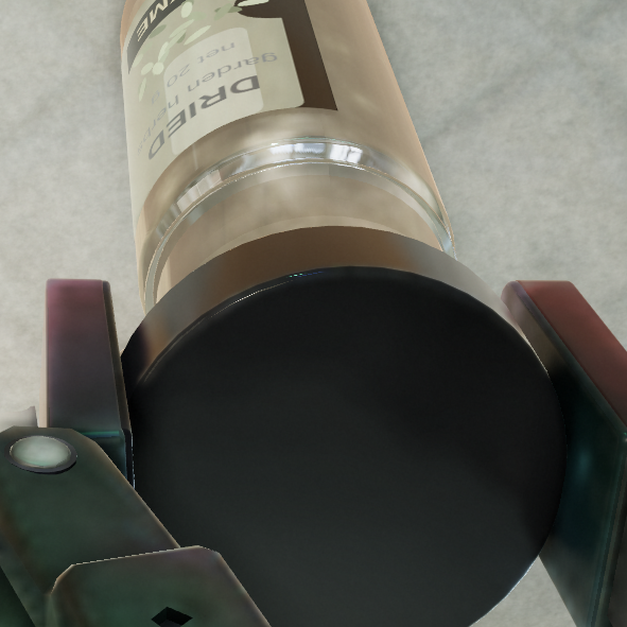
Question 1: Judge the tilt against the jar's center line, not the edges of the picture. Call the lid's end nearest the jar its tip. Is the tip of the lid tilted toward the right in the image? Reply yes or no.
no

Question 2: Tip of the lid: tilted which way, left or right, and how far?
4° to the left

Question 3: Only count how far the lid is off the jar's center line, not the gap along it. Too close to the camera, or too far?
Too close.

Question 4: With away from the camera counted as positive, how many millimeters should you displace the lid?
11.1 mm

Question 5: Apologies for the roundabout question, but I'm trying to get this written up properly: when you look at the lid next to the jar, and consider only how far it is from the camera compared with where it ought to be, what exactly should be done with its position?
Move it farther from the camera

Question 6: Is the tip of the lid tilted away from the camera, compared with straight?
Yes

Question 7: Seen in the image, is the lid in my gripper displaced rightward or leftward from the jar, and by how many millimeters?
Leftward, 1.0 mm

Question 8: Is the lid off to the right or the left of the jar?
It's off to the left.
